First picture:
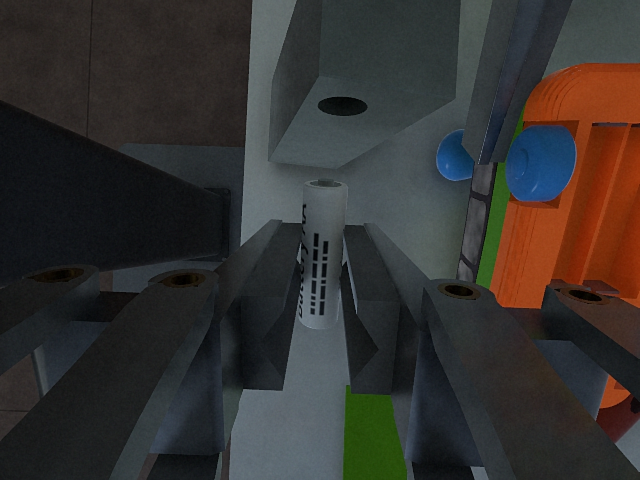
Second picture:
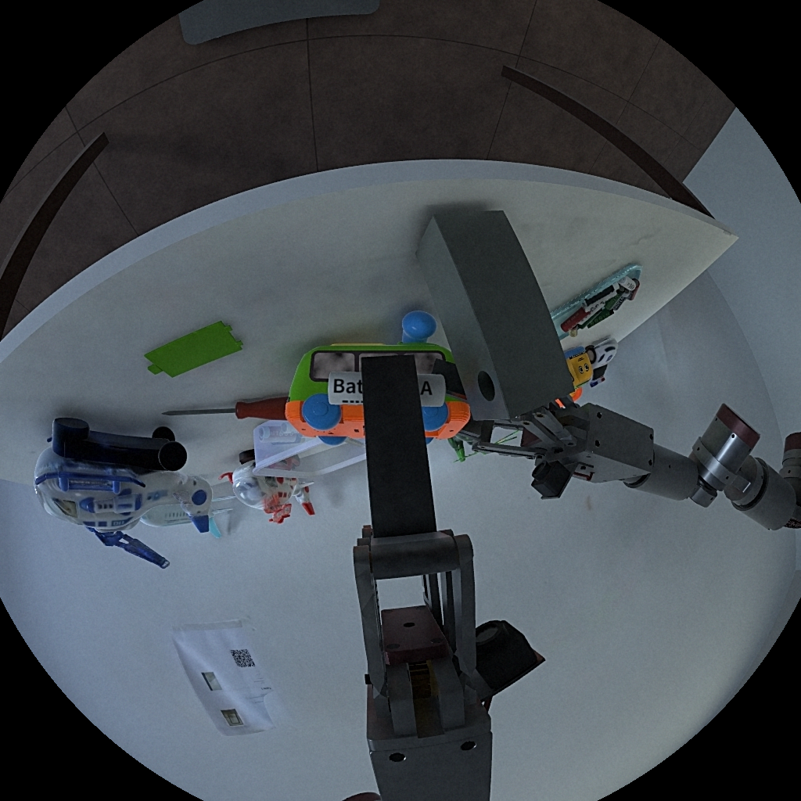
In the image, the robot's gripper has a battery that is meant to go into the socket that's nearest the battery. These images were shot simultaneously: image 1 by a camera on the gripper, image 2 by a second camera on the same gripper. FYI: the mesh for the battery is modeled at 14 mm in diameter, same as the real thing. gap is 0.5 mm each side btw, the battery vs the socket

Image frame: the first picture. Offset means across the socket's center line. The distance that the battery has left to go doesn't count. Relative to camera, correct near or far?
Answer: Near
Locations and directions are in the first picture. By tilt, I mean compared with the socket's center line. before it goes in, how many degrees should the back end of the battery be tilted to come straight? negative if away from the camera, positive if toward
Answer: +19.8°
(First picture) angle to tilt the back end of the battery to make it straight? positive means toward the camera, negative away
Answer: +19.8°
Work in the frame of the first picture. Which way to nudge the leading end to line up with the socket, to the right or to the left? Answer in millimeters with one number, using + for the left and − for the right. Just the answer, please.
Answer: -3.8
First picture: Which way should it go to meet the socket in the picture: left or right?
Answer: Right
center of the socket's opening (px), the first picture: [342, 106]
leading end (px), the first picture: [326, 179]
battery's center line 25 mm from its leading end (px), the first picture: [321, 254]
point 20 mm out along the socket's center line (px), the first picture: [338, 173]
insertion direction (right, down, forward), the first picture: [0.05, -1.00, 0.00]
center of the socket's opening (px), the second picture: [486, 386]
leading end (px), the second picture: [444, 390]
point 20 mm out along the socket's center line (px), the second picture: [448, 398]
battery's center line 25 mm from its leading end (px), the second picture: [388, 389]
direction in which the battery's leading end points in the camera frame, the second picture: [0.99, 0.02, 0.10]
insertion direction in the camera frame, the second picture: [0.93, -0.30, 0.20]
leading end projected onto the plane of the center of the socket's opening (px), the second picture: [486, 377]
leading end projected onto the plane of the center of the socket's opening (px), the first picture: [329, 110]
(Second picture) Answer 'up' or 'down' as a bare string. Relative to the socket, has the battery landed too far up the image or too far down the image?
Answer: up
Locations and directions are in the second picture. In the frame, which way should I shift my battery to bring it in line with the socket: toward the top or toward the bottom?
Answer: bottom
